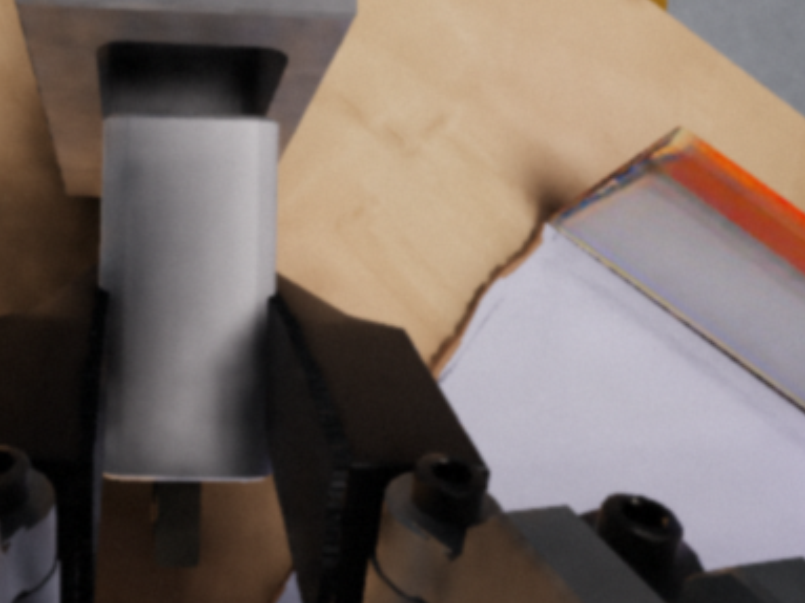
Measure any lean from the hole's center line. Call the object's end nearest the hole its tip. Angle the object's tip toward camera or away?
away
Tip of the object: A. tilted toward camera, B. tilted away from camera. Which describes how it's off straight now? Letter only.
A
